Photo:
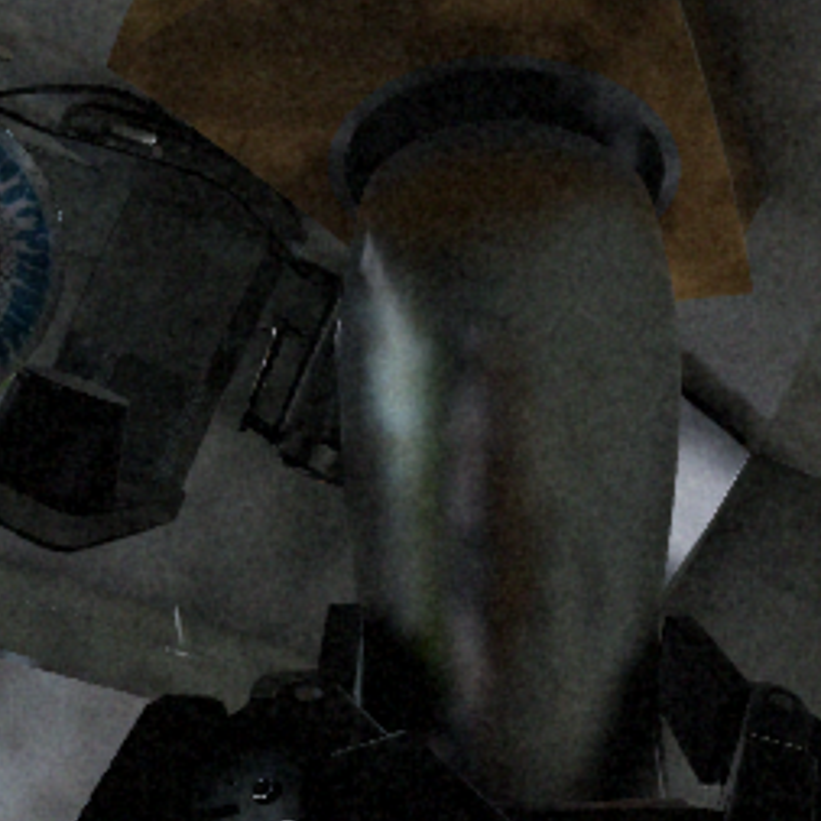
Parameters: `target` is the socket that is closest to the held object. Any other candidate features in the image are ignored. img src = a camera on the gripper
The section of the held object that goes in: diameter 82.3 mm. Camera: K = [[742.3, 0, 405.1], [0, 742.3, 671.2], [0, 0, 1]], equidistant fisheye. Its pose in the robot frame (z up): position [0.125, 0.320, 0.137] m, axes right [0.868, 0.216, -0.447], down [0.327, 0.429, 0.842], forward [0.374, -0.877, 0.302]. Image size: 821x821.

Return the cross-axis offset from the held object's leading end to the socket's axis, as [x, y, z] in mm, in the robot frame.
[-3.5, 5.3, -1.6]
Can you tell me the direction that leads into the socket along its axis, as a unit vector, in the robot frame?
[-0.29, -0.44, -0.85]
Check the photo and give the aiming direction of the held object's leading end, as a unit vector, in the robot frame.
[-0.29, -0.44, -0.85]
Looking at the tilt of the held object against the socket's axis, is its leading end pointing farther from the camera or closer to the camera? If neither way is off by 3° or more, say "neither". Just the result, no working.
neither
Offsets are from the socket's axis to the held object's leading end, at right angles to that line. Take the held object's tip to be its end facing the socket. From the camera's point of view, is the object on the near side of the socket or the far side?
The far side.
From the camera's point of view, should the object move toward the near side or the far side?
Toward the near side.
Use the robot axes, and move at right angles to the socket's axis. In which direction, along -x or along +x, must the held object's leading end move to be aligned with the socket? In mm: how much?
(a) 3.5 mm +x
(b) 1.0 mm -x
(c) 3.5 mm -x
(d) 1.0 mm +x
c
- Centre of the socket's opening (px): x=504, y=179
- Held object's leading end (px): x=506, y=208
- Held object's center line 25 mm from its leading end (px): x=508, y=281
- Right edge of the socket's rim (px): x=662, y=186
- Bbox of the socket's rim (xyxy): [344, 68, 664, 260]
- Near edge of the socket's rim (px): x=499, y=68
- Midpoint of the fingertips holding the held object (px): x=508, y=636
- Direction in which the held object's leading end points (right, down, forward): [0.03, -1.00, 0.02]
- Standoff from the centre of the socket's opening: 5.7 mm
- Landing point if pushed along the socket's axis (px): x=506, y=193
